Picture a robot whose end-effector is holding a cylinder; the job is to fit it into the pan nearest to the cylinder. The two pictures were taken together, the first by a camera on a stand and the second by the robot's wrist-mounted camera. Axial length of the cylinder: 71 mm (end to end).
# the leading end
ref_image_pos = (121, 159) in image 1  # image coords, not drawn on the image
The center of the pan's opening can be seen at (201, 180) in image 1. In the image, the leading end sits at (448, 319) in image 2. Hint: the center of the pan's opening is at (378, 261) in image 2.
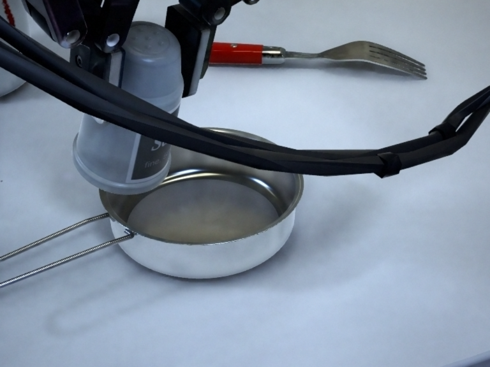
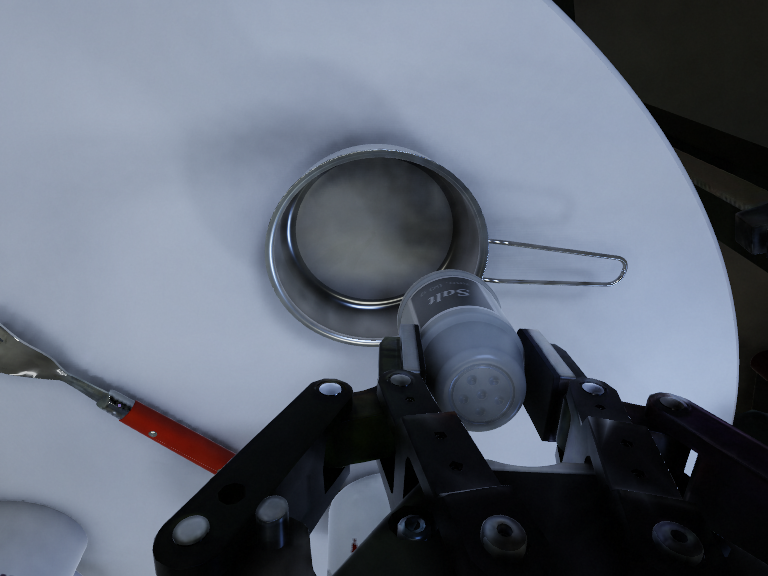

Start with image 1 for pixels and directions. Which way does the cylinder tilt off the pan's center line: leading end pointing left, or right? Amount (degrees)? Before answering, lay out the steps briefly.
Leading end at (121, 159)
50 mm back along its center line: (139, 78)
If it were straight, that would be at (110, 63)
The difference has a component of 27.9 px right
At about 2.35 px/mm, that's 27.9 / 2.35 = 11.9 mm
Its tail end leans asin(11.9 / 50) = 14° that way, so its leading end points left
Answer: left, 14°
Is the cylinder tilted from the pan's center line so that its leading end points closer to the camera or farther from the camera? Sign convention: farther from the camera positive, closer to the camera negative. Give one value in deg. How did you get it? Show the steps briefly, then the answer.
If it were straight, the cylinder would be seen about 57° from end-on
It's seen about 45° from end-on
Its tail end leans 57 - 45 = 12° closer to the camera, so its leading end points farther from the camera
Answer: 12
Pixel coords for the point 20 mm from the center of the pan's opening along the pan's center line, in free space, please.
(200, 145)
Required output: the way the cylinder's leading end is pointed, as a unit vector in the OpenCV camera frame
[-0.26, 0.67, 0.70]
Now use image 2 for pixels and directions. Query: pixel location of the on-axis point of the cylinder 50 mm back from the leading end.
(468, 365)
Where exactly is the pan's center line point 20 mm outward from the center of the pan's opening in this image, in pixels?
(381, 285)
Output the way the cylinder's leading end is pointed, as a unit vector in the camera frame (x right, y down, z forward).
[-0.01, -0.25, 0.97]
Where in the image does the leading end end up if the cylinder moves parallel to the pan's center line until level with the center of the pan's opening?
(442, 299)
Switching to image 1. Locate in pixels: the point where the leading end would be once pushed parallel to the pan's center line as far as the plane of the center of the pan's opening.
(123, 185)
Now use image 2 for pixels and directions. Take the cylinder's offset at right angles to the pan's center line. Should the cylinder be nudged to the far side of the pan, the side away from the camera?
No
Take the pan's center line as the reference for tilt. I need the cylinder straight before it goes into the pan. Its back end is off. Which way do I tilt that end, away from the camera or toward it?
Away from the camera.
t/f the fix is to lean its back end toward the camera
false
